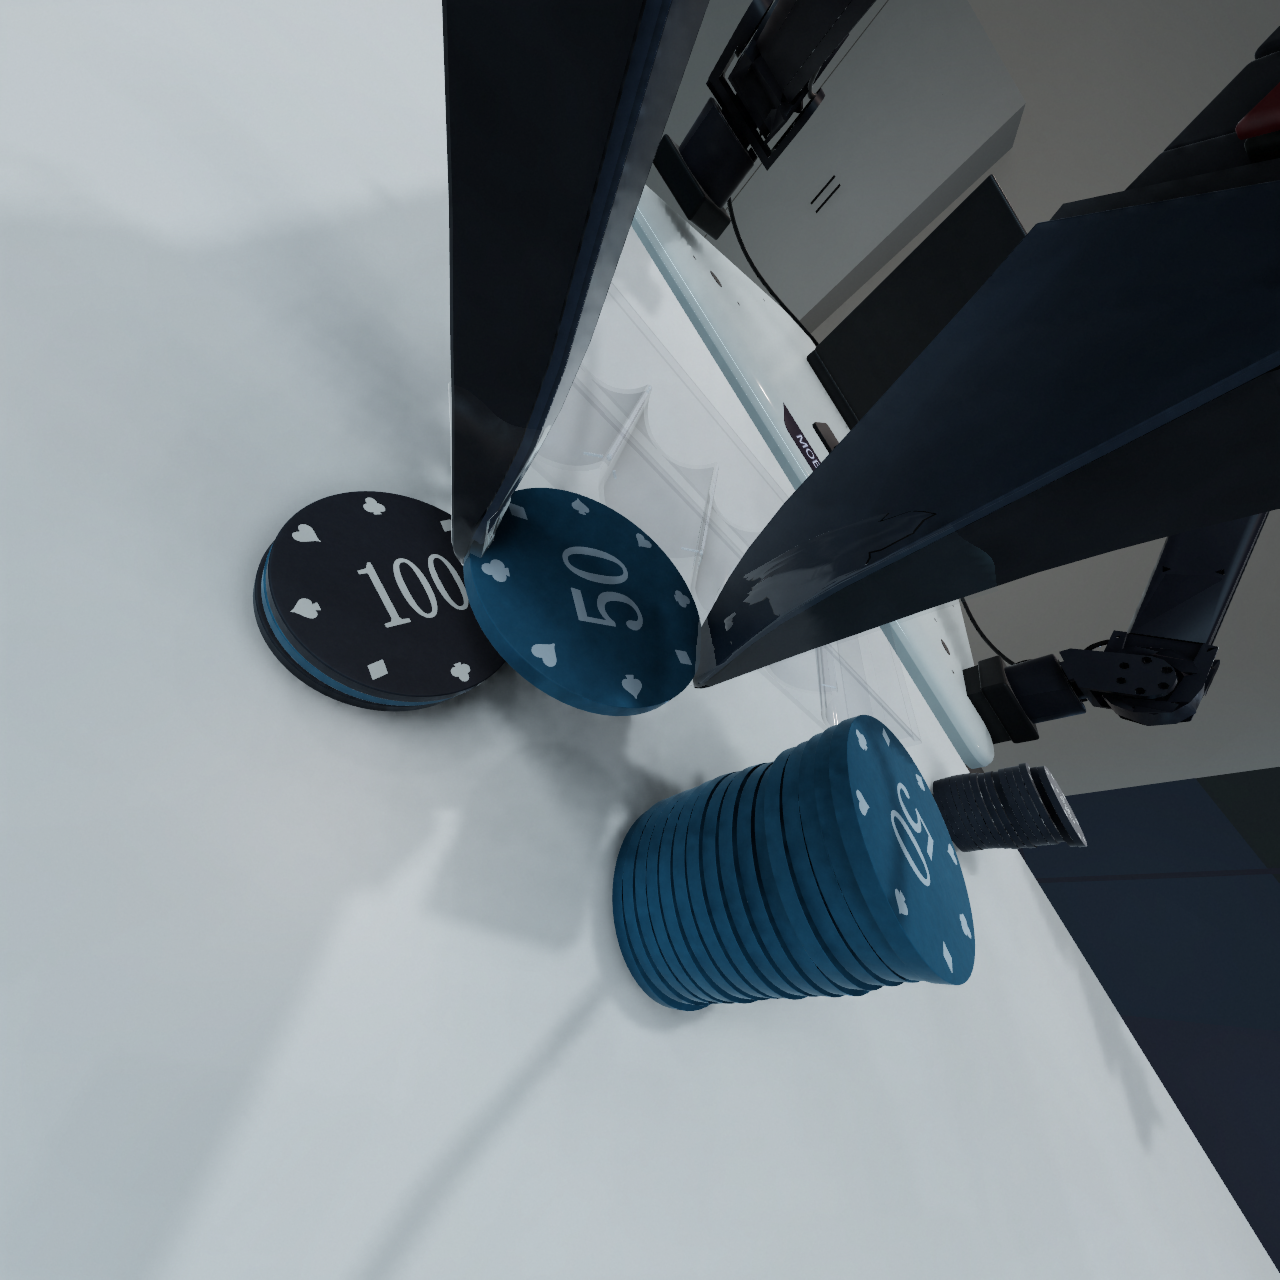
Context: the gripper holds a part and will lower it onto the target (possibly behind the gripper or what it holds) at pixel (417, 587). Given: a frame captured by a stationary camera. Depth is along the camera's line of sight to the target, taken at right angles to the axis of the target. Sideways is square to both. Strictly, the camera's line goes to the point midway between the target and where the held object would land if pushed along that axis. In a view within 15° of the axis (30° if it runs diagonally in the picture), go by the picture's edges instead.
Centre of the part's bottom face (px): (593, 598)
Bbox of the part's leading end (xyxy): [463, 500, 691, 716]
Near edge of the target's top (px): (321, 663)
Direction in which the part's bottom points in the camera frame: [-0.56, 0.50, 0.66]
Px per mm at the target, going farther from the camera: 5.1
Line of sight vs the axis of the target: 36°
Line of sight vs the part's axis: 48°
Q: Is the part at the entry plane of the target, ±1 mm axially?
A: No
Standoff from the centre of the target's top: 23.9 mm
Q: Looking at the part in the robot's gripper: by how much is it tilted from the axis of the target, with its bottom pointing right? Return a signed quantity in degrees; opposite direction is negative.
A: 8
